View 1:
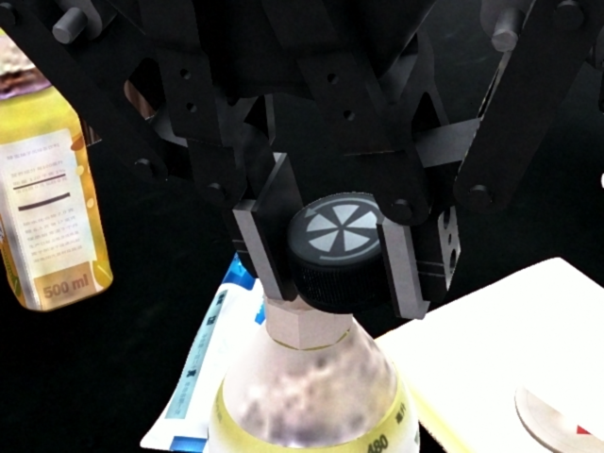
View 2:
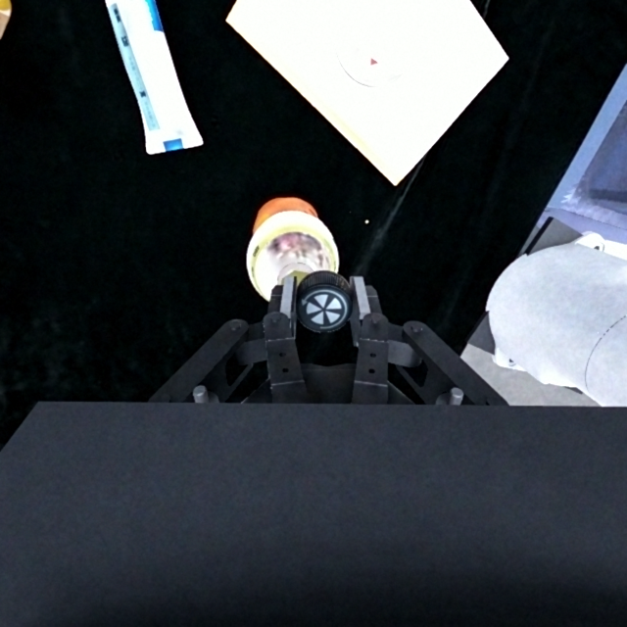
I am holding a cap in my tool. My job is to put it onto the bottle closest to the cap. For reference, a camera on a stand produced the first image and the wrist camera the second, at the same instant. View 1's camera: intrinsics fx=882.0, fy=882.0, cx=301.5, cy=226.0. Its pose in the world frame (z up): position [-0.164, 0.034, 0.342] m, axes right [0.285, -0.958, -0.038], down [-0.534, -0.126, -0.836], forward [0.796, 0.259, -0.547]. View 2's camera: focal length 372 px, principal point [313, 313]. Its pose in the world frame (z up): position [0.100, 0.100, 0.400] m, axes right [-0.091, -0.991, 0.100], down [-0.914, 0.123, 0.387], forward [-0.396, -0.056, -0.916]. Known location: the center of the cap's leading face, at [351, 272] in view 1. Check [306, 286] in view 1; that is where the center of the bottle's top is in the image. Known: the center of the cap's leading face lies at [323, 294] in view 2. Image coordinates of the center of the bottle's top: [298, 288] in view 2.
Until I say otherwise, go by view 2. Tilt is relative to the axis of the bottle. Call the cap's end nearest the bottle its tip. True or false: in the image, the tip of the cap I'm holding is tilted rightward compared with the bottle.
True
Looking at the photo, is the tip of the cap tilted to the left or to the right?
To the right.
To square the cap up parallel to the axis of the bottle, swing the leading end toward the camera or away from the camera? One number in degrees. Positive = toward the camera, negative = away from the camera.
-8
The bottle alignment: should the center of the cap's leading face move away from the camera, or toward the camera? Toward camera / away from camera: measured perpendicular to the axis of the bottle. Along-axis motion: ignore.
Toward
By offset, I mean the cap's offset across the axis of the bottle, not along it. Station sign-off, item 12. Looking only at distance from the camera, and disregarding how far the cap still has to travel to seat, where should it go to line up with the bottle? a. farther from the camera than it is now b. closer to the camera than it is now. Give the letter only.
b
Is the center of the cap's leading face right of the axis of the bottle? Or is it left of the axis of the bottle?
Right
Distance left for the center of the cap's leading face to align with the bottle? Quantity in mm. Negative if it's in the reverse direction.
13.1
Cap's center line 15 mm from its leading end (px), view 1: [342, 230]
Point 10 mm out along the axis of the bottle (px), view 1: [305, 257]
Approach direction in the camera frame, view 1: [0.04, 0.84, 0.55]
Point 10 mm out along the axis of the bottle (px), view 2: [299, 294]
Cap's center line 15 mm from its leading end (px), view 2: [323, 308]
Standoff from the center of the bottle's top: 9.1 mm
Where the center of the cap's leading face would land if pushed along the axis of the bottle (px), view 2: [321, 289]
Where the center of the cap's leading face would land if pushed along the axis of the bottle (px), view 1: [351, 298]
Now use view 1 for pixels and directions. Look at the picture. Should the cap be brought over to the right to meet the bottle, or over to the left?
left
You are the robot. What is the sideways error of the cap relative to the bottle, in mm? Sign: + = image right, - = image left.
+12.5 mm
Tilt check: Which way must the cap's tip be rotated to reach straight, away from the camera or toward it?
The tip must be rotated 7° toward the camera.
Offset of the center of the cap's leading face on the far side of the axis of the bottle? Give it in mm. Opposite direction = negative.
-6.2
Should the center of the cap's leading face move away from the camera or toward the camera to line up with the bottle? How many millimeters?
Away, 6.2 mm
